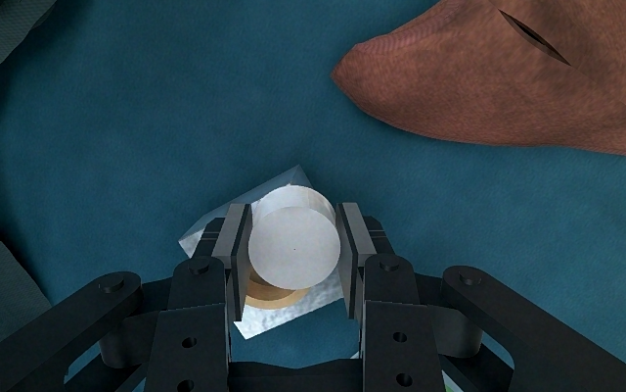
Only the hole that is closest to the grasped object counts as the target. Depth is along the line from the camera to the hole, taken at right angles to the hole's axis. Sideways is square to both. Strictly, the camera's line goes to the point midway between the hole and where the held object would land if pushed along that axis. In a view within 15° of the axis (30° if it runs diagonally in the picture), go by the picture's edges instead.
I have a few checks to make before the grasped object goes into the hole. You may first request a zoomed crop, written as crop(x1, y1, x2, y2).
crop(200, 80, 490, 370)
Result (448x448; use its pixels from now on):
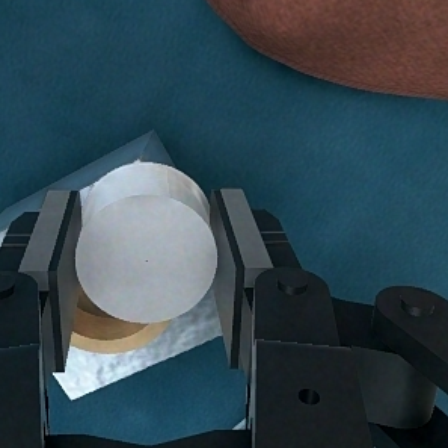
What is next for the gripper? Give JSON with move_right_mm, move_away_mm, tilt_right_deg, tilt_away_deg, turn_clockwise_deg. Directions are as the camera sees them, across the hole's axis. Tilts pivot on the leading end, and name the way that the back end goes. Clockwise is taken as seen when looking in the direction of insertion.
{"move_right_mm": -6.0, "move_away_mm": 20.2, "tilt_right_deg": -7, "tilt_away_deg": 2, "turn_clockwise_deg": 0}
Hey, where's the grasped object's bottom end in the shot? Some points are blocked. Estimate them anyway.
(146, 227)
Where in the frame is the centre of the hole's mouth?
(100, 282)
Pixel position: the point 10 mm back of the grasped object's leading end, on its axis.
(146, 244)
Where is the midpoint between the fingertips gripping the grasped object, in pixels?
(146, 239)
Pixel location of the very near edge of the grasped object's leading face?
(170, 165)
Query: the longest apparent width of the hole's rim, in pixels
130
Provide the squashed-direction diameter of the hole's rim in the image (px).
115
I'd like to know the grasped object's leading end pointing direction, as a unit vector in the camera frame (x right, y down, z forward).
[-0.04, -0.31, 0.95]
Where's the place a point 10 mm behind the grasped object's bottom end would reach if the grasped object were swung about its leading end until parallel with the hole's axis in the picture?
(141, 244)
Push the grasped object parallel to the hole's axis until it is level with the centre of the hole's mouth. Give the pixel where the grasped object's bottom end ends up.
(148, 223)
